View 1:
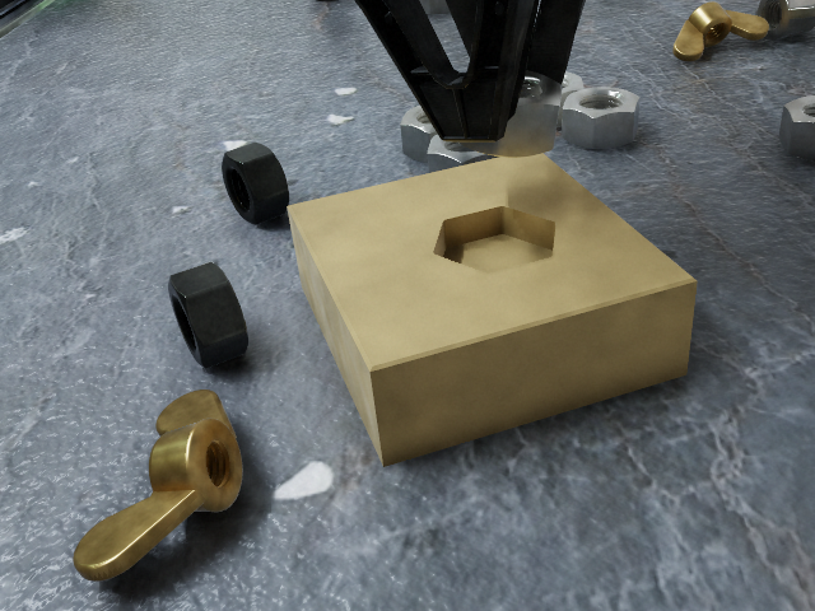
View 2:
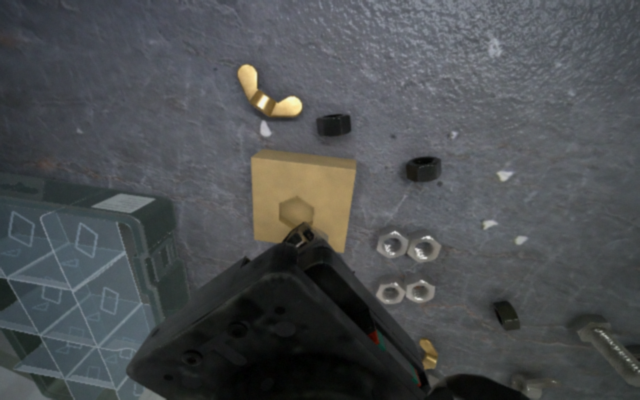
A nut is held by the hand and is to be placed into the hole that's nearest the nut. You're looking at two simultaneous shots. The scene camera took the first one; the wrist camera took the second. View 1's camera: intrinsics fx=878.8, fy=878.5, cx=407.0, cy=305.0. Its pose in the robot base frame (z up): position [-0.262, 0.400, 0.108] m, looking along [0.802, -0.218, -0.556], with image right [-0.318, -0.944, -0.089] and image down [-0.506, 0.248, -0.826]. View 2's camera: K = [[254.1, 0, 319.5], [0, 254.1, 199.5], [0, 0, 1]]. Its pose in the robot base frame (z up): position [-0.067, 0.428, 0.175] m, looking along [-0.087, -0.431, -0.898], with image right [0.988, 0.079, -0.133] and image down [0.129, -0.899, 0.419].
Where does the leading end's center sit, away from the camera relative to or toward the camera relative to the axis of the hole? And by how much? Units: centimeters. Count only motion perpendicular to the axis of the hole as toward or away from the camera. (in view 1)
1.81 cm away

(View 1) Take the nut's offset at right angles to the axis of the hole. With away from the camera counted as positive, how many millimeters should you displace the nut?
-18.1 mm

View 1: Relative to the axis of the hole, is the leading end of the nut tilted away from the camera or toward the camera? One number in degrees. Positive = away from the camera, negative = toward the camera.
-1

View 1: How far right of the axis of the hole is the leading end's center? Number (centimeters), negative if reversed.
+0.26

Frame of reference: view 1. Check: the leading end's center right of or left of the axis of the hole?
Right

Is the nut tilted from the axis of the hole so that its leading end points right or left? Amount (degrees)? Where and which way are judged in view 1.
8 degrees left

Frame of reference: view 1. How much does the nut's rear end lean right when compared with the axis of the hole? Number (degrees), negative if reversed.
+8
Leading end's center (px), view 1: [503, 137]
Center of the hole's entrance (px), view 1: [495, 237]
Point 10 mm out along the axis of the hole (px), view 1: [493, 198]
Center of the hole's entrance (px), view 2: [296, 214]
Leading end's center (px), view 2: [312, 239]
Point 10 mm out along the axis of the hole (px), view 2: [293, 220]
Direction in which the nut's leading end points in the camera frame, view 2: [0.18, -0.53, 0.83]
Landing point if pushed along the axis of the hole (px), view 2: [315, 227]
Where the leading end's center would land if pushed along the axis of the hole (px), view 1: [505, 200]

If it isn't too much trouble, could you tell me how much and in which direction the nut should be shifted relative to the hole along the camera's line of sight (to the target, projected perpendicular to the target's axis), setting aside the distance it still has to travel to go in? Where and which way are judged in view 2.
5.2 mm toward the camera
